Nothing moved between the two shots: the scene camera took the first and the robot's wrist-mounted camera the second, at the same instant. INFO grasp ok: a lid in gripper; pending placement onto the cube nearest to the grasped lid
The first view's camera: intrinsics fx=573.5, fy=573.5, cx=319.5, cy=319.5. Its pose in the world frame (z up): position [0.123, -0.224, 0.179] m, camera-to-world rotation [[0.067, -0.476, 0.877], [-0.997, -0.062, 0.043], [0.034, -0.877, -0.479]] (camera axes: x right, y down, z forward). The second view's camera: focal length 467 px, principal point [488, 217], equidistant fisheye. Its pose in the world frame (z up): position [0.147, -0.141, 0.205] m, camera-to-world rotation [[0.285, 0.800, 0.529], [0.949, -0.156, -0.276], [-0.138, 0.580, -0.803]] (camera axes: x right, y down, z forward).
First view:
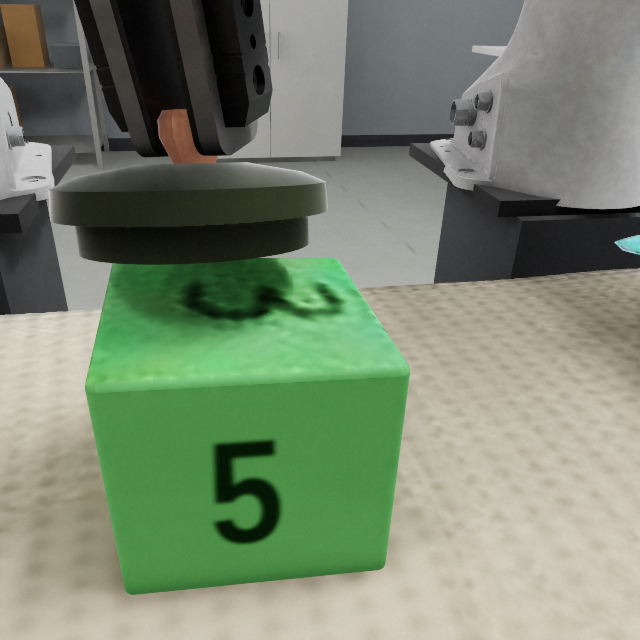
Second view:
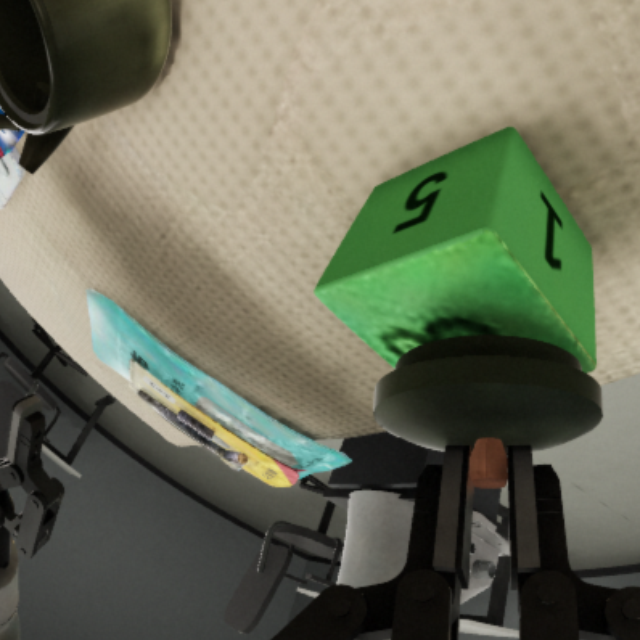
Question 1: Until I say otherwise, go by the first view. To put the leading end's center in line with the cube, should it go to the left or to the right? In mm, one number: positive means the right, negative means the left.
9.4
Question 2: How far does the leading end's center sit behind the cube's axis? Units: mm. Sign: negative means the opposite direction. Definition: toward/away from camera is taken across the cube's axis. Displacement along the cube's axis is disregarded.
9.3
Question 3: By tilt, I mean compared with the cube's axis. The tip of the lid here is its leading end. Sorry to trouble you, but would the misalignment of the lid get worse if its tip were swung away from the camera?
No
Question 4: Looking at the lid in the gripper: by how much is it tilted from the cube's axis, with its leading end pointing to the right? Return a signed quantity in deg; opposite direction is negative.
1
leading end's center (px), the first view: [198, 245]
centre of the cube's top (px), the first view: [239, 302]
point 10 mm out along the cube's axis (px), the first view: [237, 266]
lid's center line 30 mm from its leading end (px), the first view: [188, 120]
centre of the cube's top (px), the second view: [453, 336]
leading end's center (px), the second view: [488, 378]
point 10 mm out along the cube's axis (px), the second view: [447, 361]
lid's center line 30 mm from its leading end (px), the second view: [487, 475]
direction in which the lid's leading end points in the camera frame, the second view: [0.00, -0.73, 0.68]
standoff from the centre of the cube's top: 12.2 mm
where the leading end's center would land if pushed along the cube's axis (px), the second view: [493, 347]
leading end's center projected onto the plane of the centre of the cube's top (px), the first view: [201, 288]
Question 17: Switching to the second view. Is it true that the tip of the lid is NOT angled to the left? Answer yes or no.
no
